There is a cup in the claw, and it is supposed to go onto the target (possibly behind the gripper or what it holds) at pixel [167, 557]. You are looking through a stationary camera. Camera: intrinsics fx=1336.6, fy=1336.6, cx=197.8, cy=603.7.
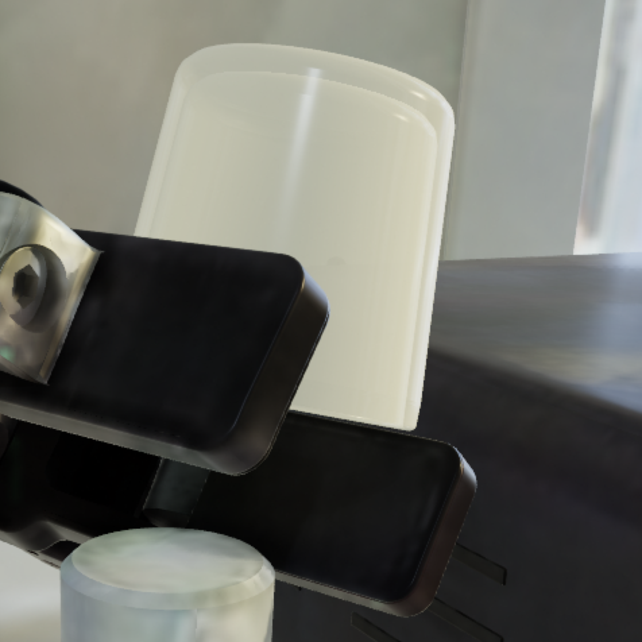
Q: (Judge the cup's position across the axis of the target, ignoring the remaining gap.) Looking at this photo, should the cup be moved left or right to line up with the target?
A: It should be moved left.
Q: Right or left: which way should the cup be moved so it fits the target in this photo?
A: left
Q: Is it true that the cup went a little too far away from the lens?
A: Yes
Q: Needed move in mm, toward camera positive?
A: 4.5 mm
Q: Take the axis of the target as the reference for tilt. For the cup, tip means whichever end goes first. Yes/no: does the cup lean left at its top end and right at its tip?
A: no
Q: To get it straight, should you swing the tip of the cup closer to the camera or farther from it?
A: farther
